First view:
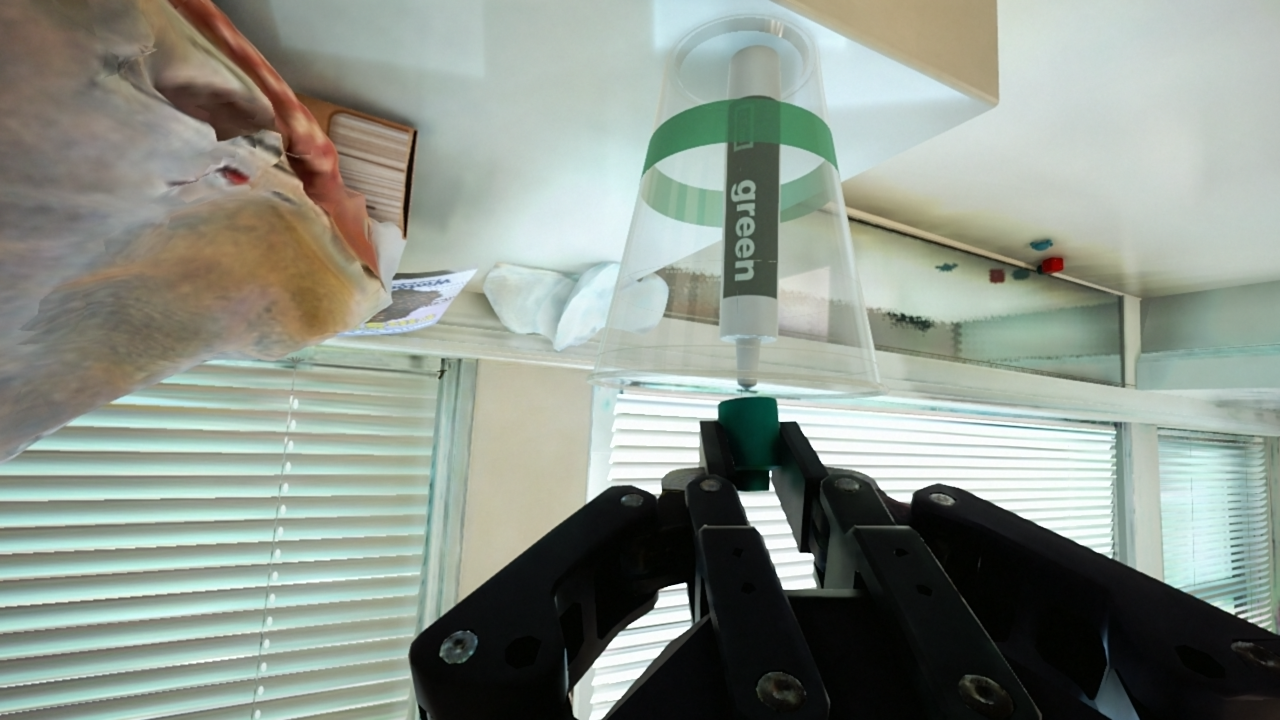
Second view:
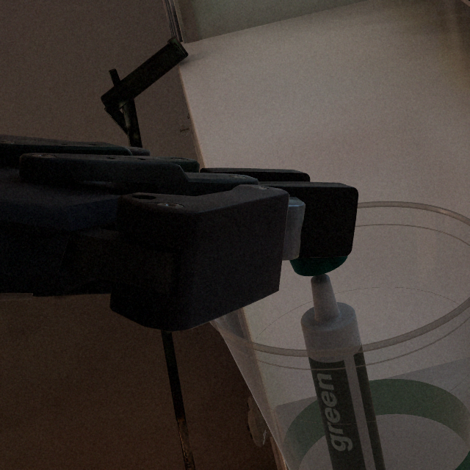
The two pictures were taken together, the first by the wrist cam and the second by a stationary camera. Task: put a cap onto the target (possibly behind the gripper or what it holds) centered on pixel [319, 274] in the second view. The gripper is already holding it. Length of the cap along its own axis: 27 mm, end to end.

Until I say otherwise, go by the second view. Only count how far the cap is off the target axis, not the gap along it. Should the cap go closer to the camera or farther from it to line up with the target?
Closer
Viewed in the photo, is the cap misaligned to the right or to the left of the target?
Right
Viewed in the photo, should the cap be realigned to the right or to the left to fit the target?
Left
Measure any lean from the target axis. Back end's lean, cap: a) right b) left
b
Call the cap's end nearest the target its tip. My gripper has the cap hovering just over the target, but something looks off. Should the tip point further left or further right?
Further left.
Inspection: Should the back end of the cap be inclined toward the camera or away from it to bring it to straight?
The back end should be inclined 2.3° away from the camera.
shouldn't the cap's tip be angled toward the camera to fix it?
yes
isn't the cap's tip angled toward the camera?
no
